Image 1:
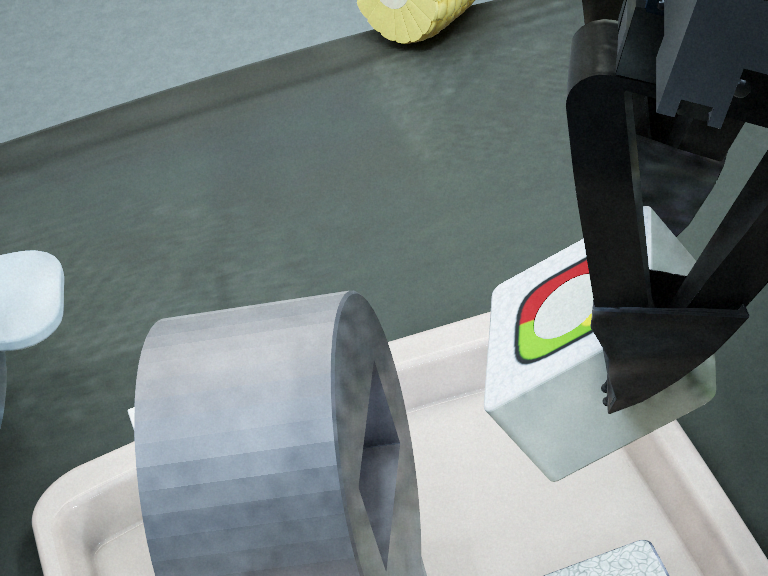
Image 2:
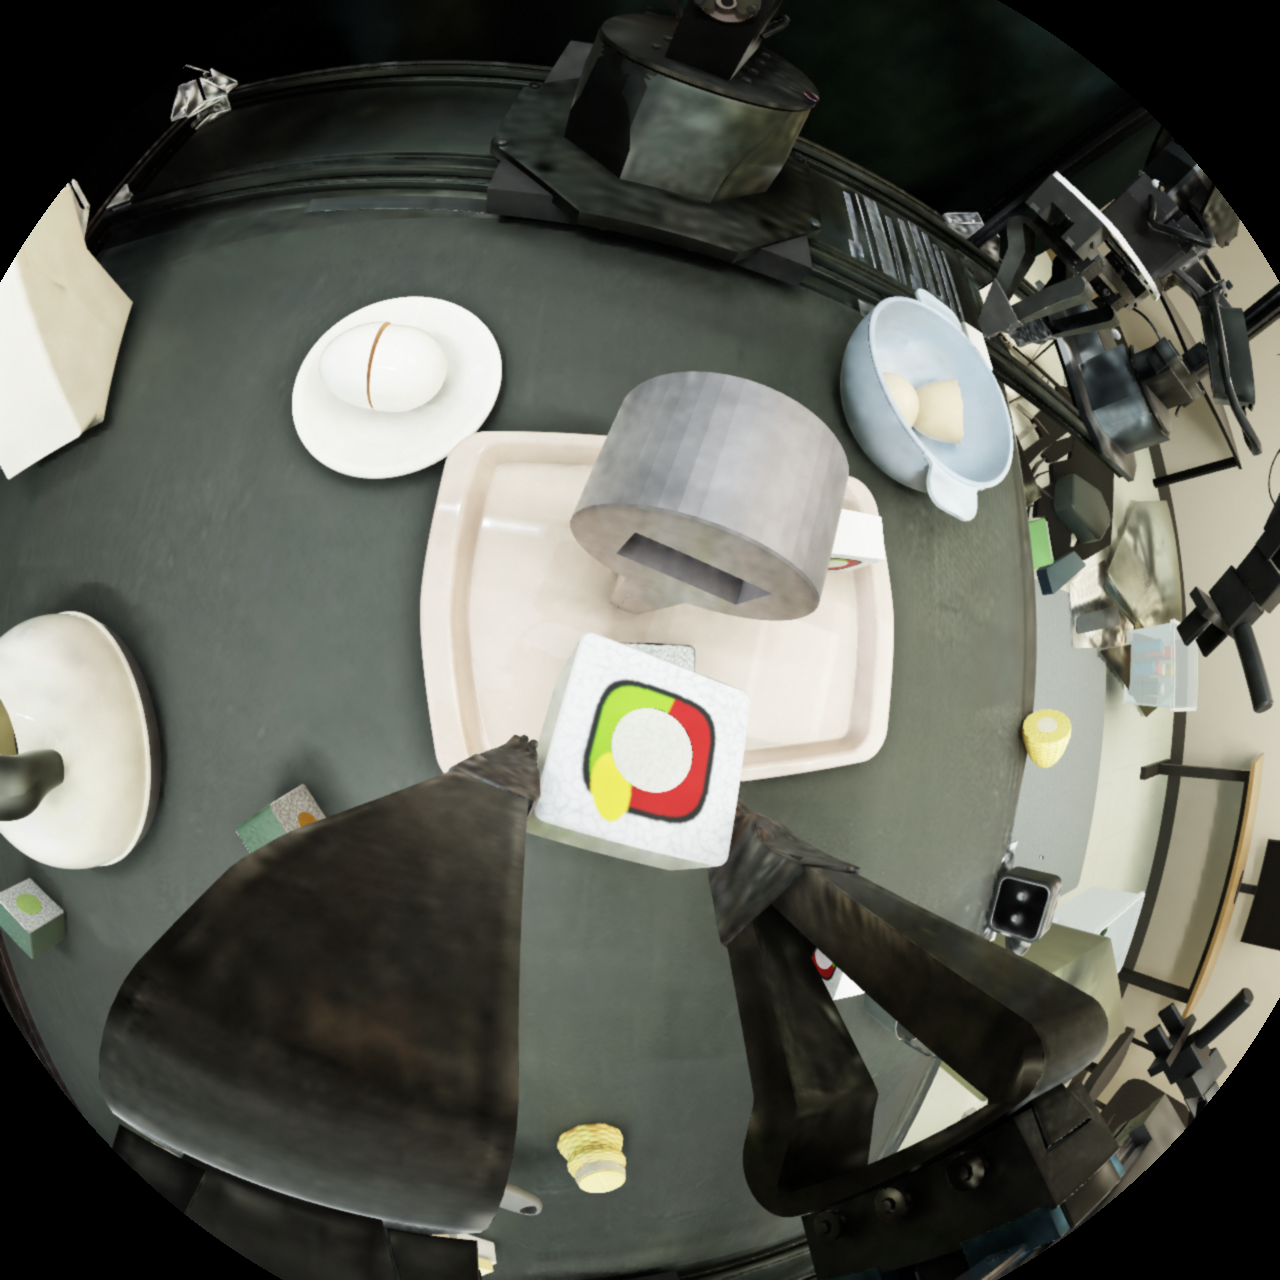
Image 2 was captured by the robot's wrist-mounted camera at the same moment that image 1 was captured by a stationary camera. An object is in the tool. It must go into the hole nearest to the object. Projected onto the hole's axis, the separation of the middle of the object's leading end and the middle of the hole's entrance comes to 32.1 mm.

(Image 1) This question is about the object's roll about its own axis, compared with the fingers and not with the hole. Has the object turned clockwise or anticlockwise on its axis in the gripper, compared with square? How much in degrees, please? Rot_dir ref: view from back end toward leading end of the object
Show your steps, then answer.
Across its leading end, its midline runs from (485, 349) to (551, 421)
Square in the fingers, that would run from (486, 349) to (551, 422)
So it's rolled about 1° anticlockwise
=> anticlockwise, 1°

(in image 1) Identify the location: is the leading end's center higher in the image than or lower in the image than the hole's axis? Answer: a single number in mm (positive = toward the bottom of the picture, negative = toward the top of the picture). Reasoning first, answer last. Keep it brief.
Leading end at (519, 386), hole at (380, 464)
Gap along the axis ≈ 32.1 mm
Pushed straight in, it lands at (354, 409)
Its miss has a component of 58.1 px toward the top of the picture
Scale that way ≈ 5.19 px/mm
Offset = 58.1 / 5.19 = 11.2 mm
=> -11.2

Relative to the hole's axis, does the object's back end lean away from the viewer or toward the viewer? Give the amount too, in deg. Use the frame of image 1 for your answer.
toward, 15°

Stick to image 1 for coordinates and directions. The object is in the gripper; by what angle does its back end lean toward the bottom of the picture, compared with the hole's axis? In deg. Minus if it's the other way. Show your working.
Leading end at (519, 386)
10 mm back along its center line: (562, 362)
If it were straight, that would be at (571, 378)
The difference has a component of 16.8 px toward the top of the picture
At about 5.35 px/mm, that's 16.8 / 5.35 = 3.1 mm
Its back end leans asin(3.1 / 10) = 18° that way, so its leading end points toward the bottom of the picture
=> -18

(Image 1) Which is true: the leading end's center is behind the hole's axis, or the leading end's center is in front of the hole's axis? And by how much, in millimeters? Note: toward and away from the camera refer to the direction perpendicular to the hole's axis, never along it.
in front, 16.2 mm
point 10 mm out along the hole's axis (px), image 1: (429, 457)
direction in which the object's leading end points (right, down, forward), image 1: [-0.79, 0.45, 0.41]
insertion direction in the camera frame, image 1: [-0.97, 0.15, 0.20]
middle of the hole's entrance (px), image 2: (691, 572)
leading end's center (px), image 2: (652, 680)
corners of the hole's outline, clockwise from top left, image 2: (635, 532), (772, 593), (735, 604), (616, 553)
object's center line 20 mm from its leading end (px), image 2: (633, 768)
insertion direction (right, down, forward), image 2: [0.33, -0.93, 0.15]
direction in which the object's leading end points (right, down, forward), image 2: [0.20, -0.83, 0.52]
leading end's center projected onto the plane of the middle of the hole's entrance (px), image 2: (698, 547)
